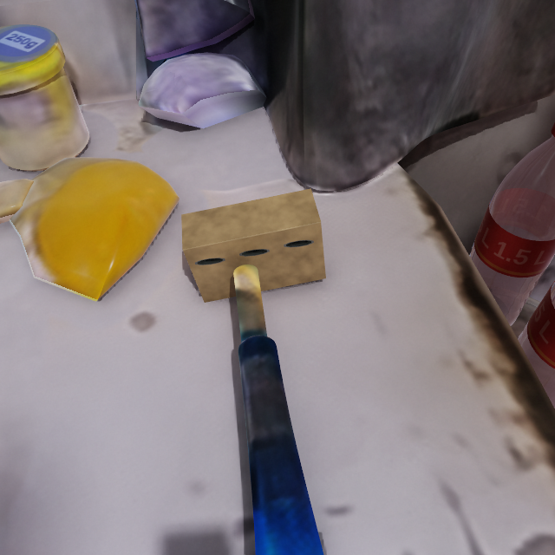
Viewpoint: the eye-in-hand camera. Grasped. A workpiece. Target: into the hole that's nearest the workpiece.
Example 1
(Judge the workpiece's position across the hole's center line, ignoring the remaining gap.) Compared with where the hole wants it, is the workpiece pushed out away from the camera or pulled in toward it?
Pushed out
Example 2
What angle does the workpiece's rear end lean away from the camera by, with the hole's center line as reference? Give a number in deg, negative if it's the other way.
+1
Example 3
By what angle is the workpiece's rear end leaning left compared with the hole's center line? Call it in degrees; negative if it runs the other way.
0
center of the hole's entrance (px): (254, 252)
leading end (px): (244, 264)
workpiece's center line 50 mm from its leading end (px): (255, 343)
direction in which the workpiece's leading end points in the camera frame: [-0.14, -0.76, 0.64]
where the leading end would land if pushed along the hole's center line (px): (243, 256)
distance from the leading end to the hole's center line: 6 mm
